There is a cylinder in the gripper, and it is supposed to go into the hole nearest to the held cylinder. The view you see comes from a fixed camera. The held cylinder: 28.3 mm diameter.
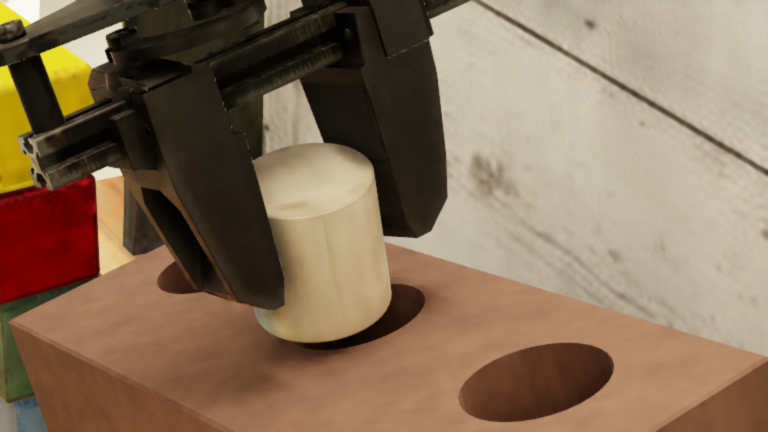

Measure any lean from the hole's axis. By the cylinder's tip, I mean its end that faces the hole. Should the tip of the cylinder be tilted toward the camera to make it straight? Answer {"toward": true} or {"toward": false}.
{"toward": true}

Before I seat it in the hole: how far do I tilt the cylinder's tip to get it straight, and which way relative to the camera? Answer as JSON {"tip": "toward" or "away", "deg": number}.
{"tip": "toward", "deg": 12}
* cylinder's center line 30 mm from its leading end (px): [302, 179]

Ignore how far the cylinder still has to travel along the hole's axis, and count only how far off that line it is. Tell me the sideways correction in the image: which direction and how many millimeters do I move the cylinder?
Right, 5.9 mm
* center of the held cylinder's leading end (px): [323, 303]
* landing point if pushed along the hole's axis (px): [331, 328]

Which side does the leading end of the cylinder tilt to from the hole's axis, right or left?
left
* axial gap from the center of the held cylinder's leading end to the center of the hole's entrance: 5.9 mm
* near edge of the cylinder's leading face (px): [333, 342]

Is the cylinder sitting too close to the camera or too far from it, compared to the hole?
Too close

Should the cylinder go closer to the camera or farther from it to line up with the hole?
Farther
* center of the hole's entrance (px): [357, 315]
